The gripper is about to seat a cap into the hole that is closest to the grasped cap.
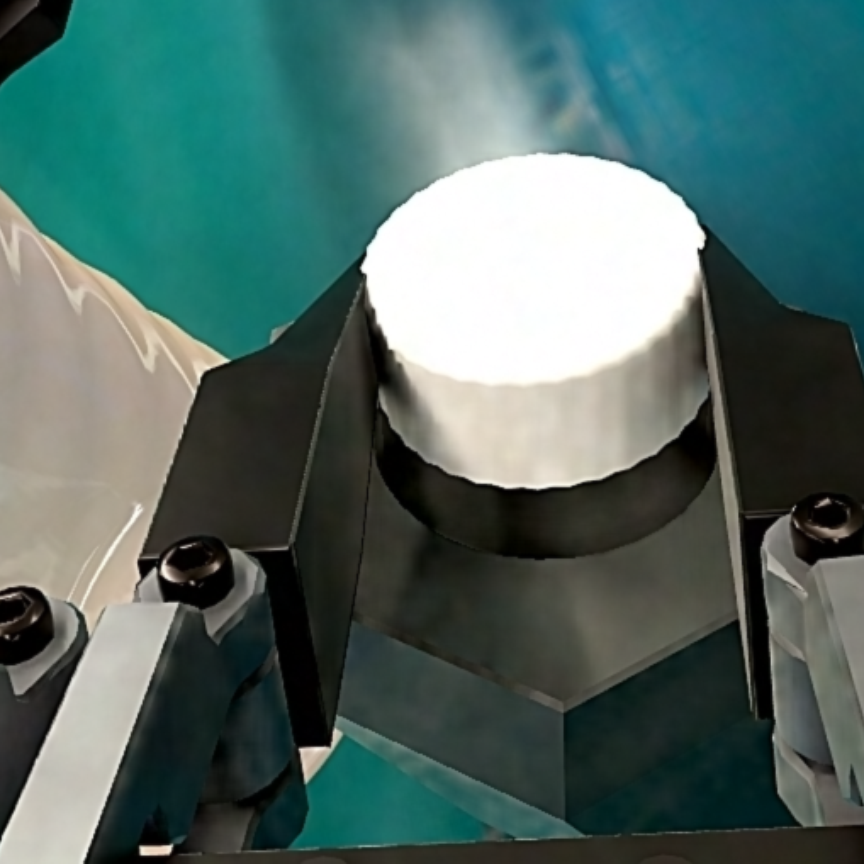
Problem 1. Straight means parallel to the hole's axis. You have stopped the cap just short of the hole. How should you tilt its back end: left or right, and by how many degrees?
Right, 5°
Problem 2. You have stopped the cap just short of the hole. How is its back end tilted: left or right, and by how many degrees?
Left, 5°
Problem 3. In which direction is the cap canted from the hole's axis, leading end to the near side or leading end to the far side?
far side
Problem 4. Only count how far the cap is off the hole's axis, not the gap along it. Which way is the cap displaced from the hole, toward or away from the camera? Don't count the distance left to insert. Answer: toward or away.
toward
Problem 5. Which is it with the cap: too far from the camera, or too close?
Too close to the camera, 2 mm.
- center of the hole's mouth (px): [546, 425]
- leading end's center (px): [545, 361]
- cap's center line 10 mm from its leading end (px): [536, 291]
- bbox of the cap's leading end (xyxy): [377, 252, 715, 490]
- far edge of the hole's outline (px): [543, 313]
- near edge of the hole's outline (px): [548, 559]
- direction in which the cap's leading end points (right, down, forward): [0.11, 0.85, 0.51]
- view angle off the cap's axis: 47°
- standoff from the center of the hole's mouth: 11 mm
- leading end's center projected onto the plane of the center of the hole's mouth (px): [547, 437]
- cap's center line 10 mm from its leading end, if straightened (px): [544, 289]
